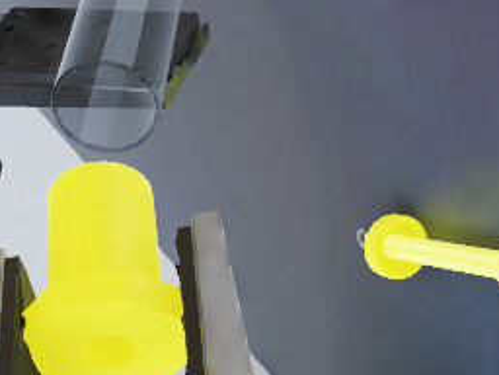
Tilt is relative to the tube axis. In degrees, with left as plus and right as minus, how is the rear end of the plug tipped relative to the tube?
-12.6°
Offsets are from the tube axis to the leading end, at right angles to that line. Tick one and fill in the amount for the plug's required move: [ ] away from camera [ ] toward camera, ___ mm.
Away from camera, 4 mm
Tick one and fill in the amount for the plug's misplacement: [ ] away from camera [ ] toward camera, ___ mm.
Toward camera, 4 mm
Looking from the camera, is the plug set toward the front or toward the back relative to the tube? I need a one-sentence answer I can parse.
It is set toward the front.
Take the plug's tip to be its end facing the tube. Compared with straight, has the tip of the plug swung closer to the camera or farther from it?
closer
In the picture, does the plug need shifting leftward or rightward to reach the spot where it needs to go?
It needs shifting leftward.
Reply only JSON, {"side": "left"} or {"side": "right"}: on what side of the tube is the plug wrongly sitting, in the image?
{"side": "right"}
